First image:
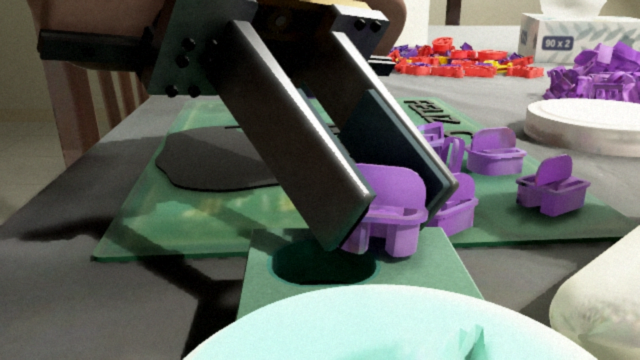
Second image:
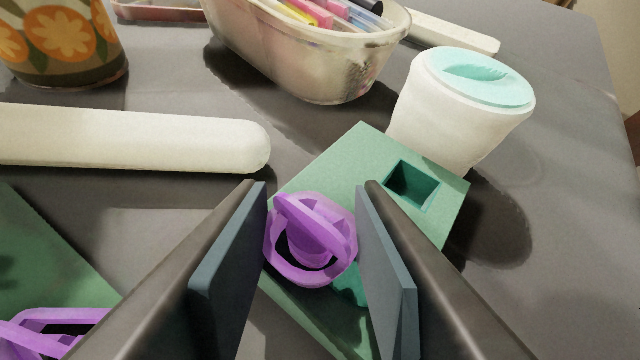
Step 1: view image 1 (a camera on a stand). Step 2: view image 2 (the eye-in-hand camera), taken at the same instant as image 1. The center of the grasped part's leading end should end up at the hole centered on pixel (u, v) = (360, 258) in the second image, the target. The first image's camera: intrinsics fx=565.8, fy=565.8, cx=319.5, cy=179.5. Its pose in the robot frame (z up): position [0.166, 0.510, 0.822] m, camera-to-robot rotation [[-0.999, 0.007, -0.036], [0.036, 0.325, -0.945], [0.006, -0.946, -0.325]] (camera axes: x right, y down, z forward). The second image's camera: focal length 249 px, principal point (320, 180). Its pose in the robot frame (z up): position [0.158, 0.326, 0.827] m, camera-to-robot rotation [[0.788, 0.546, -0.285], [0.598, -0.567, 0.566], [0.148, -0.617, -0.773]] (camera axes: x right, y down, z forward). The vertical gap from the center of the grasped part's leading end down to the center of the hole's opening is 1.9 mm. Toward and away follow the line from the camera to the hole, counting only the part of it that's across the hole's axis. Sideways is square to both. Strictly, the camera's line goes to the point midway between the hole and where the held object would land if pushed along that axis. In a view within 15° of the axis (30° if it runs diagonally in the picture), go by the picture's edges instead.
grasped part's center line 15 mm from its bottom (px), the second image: (310, 225)
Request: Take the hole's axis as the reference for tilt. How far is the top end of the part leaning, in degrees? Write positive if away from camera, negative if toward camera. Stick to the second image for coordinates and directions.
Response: -4°
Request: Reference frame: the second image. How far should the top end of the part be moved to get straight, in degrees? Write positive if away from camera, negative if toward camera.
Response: +4°
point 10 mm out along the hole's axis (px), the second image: (369, 246)
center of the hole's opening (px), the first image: (323, 261)
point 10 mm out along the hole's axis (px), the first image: (324, 229)
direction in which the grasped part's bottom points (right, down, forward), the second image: [-0.02, 0.61, 0.79]
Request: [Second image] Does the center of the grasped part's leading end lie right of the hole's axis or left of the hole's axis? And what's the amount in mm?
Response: 16.4 mm left
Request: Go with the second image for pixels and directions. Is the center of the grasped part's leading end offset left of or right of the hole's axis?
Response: left
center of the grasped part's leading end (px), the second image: (310, 247)
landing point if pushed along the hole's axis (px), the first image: (373, 247)
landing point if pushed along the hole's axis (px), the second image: (309, 249)
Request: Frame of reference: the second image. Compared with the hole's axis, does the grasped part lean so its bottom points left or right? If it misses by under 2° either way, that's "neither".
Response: right
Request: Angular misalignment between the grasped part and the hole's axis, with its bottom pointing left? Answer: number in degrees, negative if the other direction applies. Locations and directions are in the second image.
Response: -6
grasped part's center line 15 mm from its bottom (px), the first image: (379, 193)
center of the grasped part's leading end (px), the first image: (373, 241)
